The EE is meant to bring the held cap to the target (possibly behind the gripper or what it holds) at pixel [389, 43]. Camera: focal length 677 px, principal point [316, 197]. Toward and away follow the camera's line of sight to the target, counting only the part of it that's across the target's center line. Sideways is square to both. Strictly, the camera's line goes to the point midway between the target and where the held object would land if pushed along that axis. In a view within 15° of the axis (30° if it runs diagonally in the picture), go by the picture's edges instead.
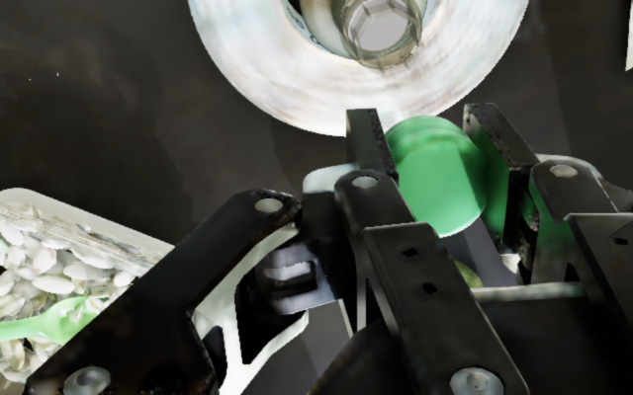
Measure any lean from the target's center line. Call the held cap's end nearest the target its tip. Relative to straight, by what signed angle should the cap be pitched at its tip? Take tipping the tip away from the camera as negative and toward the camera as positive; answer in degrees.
+6°
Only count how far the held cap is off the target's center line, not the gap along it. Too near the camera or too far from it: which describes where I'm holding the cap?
Too far from it.
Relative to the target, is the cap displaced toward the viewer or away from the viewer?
Away from the viewer
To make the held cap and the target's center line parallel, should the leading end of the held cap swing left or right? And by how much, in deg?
right, 3°
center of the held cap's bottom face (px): [421, 163]
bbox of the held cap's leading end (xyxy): [371, 114, 471, 209]
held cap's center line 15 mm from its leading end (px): [434, 184]
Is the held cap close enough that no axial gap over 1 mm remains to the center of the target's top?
no
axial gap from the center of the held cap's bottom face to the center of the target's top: 39 mm
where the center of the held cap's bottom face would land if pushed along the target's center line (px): [397, 109]
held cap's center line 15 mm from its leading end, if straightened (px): [433, 190]
